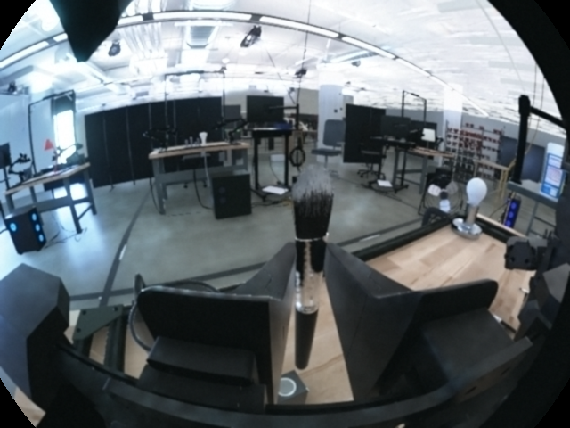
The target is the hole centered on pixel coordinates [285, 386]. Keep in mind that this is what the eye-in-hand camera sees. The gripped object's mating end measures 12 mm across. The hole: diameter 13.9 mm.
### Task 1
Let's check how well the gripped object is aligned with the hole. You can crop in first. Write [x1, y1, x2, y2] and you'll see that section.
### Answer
[240, 320, 340, 420]
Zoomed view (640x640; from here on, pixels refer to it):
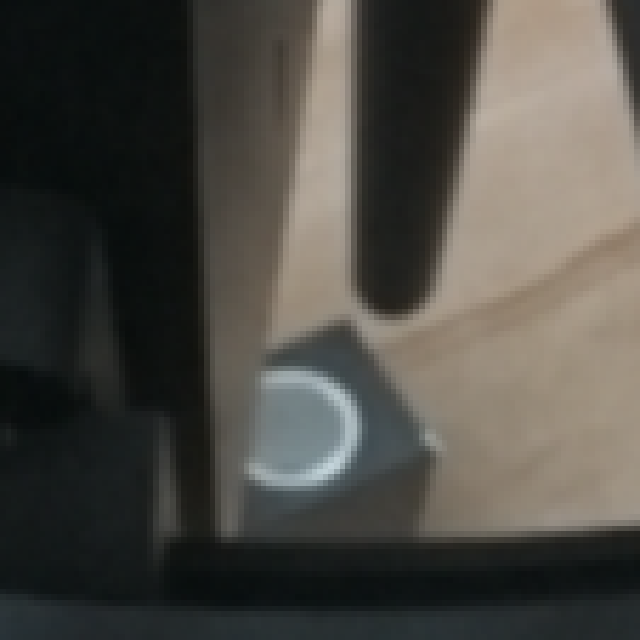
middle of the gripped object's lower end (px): [392, 298]
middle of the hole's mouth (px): [289, 427]
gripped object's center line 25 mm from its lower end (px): [403, 196]
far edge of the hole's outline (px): [294, 380]
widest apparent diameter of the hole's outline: 113 px
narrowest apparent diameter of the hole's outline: 94 px
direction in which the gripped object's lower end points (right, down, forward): [0.00, 0.92, 0.39]
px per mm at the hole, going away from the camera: 6.8
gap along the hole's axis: 12.9 mm
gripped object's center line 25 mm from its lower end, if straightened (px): [405, 193]
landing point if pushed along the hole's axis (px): [385, 343]
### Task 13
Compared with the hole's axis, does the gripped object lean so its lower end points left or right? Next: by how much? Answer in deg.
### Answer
right, 0.6 degrees
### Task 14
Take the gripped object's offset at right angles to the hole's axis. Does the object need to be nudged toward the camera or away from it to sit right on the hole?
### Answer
Toward it
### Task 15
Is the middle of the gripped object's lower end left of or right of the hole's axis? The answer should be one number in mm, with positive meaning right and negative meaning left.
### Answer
+11.1
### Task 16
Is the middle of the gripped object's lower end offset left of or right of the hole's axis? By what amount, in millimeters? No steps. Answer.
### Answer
right, 11.1 mm
